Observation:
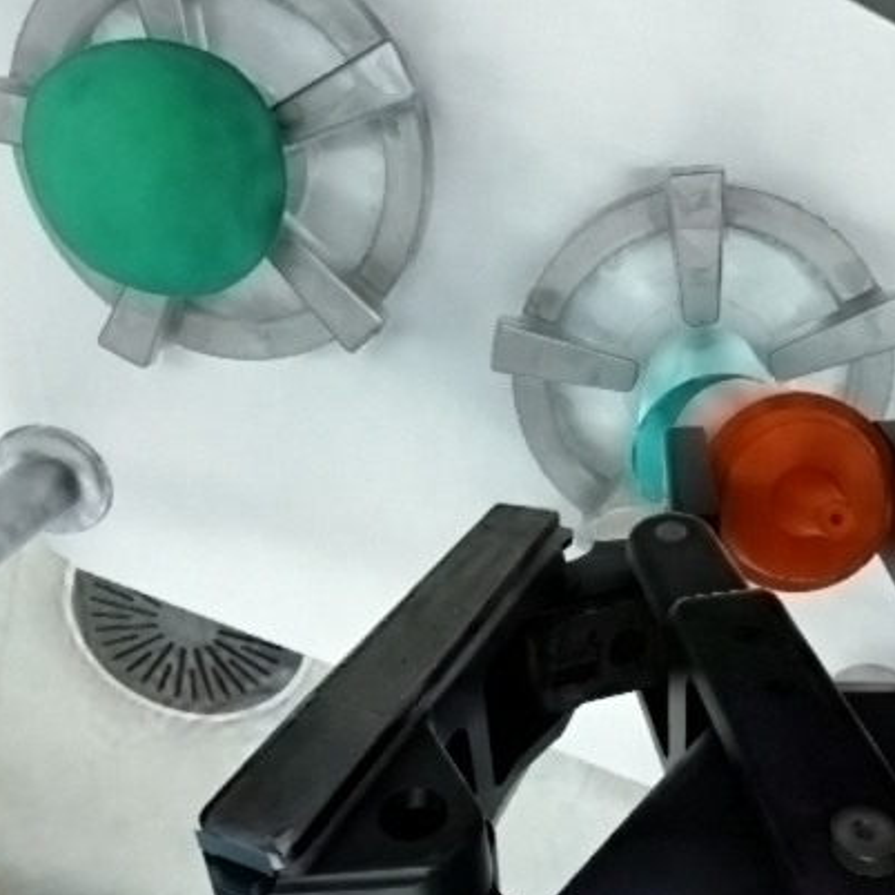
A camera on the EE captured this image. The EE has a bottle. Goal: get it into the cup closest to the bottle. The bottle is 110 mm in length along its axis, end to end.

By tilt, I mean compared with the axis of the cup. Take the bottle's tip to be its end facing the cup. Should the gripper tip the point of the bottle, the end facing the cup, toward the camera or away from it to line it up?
Toward the camera
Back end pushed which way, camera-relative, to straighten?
Away from the camera.
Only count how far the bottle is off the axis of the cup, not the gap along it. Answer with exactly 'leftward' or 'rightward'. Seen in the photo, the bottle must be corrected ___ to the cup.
leftward
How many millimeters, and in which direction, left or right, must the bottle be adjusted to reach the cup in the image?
5.5 mm, left
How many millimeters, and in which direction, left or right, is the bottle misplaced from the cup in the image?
5.5 mm, right
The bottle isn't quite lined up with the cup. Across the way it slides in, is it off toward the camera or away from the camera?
toward
